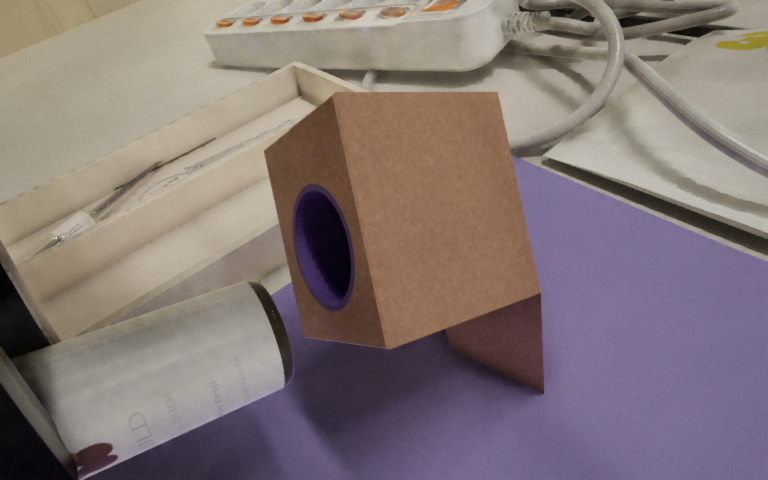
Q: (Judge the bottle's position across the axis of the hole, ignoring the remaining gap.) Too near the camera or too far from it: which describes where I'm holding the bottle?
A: Too near the camera.

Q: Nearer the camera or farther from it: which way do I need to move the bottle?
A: Farther from it.

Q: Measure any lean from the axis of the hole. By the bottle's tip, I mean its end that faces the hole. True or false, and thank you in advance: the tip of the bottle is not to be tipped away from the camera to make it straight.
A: False

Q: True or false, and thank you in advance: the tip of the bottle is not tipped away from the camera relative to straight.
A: True

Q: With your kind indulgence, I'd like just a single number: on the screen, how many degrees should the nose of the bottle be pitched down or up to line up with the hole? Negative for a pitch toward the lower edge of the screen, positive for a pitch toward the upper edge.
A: -5°

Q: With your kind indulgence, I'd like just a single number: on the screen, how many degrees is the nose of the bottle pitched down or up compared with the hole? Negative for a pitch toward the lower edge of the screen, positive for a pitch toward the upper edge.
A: +5°

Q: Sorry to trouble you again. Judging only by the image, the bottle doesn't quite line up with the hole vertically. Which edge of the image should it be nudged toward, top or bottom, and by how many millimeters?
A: Top, 15.2 mm
